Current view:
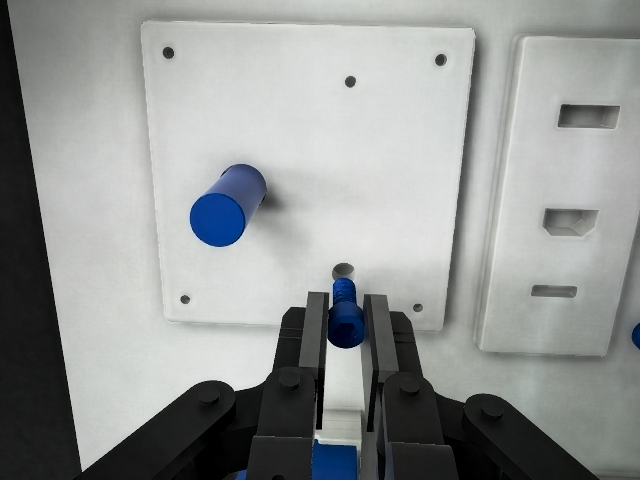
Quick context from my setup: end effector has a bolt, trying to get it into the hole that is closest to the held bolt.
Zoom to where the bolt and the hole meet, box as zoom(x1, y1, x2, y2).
zoom(270, 240, 380, 350)
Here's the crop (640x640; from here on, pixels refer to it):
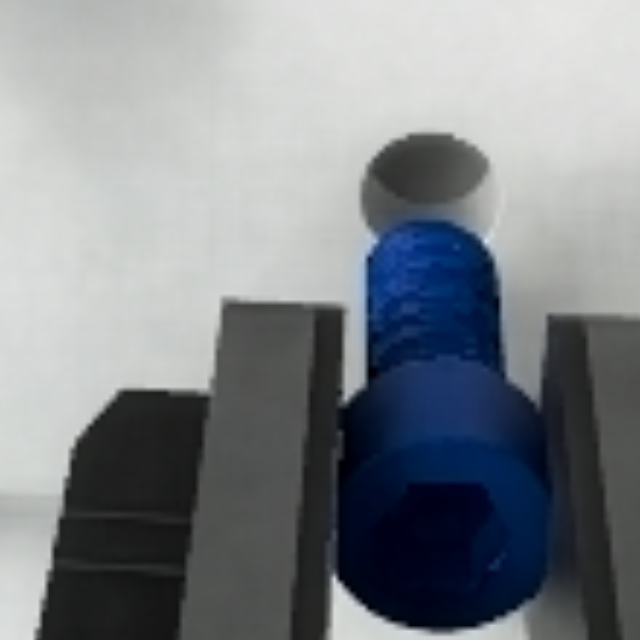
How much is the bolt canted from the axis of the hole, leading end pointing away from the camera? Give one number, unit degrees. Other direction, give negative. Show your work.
Leading end at (431, 273)
20 mm back along its center line: (438, 452)
If it were straight, that would be at (433, 422)
The difference has a component of 31.1 px away from the camera
At about 16.3 px/mm, that's 31.1 / 16.3 = 1.9 mm
Its rear end leans asin(1.9 / 20) = 5° that way, so its leading end points towards the camera
So: -5
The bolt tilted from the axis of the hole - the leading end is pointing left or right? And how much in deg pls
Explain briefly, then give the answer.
Leading end at (431, 273)
20 mm back along its center line: (438, 452)
If it were straight, that would be at (433, 422)
The difference has a component of 4.8 px right
At about 18.16 px/mm, that's 4.8 / 18.16 = 0.3 mm
Its rear end leans asin(0.3 / 20) = 1° that way, so its leading end points left
So: Left, 1°
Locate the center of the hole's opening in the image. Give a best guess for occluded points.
(430, 197)
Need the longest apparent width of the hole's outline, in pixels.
137 px
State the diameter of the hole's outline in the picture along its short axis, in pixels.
126 px
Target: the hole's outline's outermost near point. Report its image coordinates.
(429, 133)
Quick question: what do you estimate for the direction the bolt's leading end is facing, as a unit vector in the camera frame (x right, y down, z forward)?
[0.02, -0.41, 0.91]
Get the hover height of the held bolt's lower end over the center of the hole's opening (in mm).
12.0 mm
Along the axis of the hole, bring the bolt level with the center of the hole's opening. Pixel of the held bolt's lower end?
(429, 197)
